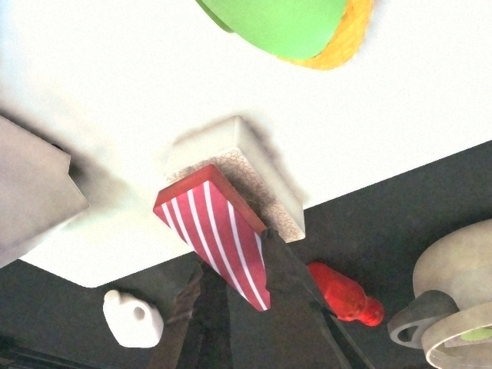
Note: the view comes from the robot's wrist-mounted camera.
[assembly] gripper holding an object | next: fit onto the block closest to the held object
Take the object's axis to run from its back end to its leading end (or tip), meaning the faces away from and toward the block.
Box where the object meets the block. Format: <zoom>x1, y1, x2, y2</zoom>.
<zoom>80, 80, 360, 360</zoom>
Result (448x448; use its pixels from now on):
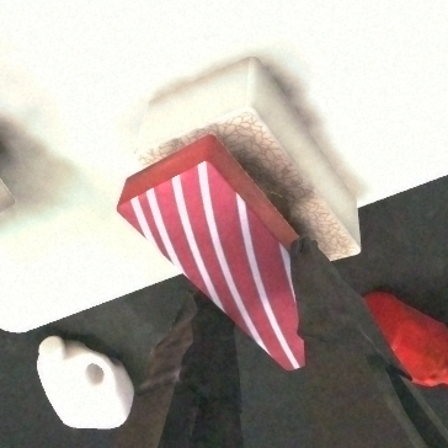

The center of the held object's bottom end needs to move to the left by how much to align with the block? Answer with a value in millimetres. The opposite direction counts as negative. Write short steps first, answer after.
Leading end at [255, 252], block at [257, 210]
Gap along the axis ≈ 13.9 mm
Pushed straight on, it lands at [258, 211]
Its miss has a component of 0.2 px to the right
Scale that way ≈ 3.52 px/mm
Offset = 0.2 / 3.52 = 0.1 mm
Answer: +0.1

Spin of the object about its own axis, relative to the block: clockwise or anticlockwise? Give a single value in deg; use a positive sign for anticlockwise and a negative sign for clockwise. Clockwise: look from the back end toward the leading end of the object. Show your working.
Across its leading end, its midline runs from [215, 270] to [298, 234]
Matched to the block, that would run from [214, 268] to [299, 235]
So it's rolled about 3° anticlockwise
Answer: +3

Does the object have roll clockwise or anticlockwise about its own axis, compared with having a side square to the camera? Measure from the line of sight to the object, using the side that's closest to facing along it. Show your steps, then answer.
Across its leading end, its midline runs from [215, 270] to [298, 234]
Square to the camera, that would run from [206, 251] to [304, 254]
So it's rolled about 34° anticlockwise
Answer: Anticlockwise

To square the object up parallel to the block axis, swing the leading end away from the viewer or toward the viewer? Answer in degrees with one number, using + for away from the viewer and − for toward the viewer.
-11

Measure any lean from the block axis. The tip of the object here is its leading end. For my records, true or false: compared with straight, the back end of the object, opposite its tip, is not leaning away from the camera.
True

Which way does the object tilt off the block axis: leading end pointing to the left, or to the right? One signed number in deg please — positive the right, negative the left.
-1
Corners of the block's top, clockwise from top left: [127, 157], [250, 108], [365, 255], [262, 281]
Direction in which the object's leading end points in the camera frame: [0.01, -0.61, 0.79]
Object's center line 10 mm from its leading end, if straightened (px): [253, 286]
